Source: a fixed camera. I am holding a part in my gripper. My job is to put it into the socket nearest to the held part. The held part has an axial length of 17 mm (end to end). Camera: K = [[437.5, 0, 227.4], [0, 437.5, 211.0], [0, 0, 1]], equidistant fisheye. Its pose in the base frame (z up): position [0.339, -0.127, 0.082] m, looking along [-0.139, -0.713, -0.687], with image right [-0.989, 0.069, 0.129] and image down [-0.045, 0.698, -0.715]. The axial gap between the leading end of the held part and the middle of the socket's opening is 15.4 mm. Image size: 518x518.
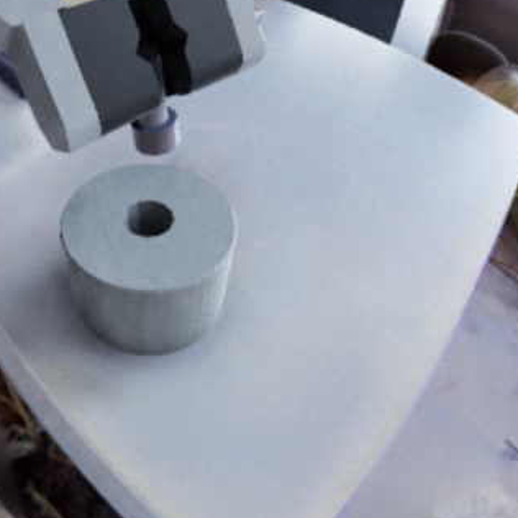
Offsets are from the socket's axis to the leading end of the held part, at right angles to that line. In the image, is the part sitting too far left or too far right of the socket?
Right
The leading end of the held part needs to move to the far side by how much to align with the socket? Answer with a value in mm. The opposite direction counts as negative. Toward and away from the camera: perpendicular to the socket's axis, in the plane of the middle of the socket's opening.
-3.5
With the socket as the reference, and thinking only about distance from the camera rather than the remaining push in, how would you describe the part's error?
Further from the camera than the target
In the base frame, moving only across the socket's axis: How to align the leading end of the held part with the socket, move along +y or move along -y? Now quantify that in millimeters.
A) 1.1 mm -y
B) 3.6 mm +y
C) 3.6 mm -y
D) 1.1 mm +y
B
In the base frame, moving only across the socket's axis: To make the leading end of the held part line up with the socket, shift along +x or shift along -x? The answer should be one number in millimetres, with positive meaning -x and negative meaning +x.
-1.1
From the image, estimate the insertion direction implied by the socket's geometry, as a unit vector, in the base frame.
[0.00, 0.00, -1.00]
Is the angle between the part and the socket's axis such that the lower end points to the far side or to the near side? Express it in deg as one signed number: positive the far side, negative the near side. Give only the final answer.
+3
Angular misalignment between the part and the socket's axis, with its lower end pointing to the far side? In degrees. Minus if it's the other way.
+3
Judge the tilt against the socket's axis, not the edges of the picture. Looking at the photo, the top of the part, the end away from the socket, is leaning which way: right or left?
left
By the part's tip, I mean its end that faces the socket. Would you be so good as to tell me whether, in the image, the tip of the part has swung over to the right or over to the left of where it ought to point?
It has swung 9° over to the right.
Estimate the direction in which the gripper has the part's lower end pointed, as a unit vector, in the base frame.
[-0.15, -0.05, -0.99]
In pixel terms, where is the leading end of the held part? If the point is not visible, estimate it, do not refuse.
(156, 141)
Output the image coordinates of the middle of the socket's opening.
(148, 218)
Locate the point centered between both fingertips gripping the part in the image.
(160, 110)
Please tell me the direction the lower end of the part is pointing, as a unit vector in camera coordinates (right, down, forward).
[0.02, 0.67, 0.74]
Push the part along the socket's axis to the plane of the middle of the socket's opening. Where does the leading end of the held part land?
(155, 205)
